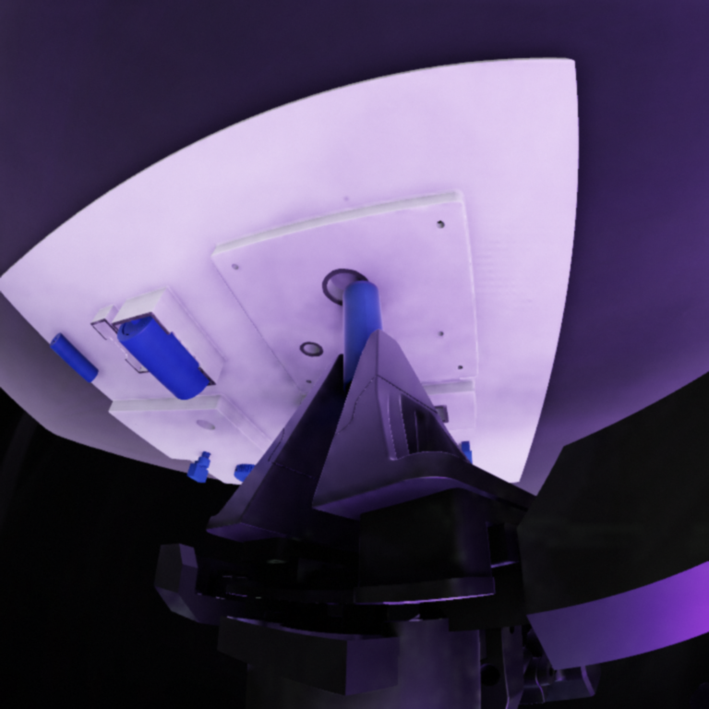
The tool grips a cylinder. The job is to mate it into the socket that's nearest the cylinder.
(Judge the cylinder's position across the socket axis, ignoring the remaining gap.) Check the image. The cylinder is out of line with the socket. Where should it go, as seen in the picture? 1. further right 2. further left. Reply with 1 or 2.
2
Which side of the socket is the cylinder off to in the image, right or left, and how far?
Right, 7 mm
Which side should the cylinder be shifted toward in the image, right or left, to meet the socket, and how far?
Left, 7 mm
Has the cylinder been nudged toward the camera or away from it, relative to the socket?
Toward it
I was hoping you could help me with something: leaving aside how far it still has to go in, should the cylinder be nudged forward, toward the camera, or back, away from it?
back
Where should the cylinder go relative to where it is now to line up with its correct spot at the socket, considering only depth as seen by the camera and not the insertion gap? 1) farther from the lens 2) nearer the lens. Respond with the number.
1
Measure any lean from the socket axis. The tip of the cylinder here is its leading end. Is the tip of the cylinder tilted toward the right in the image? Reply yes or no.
no
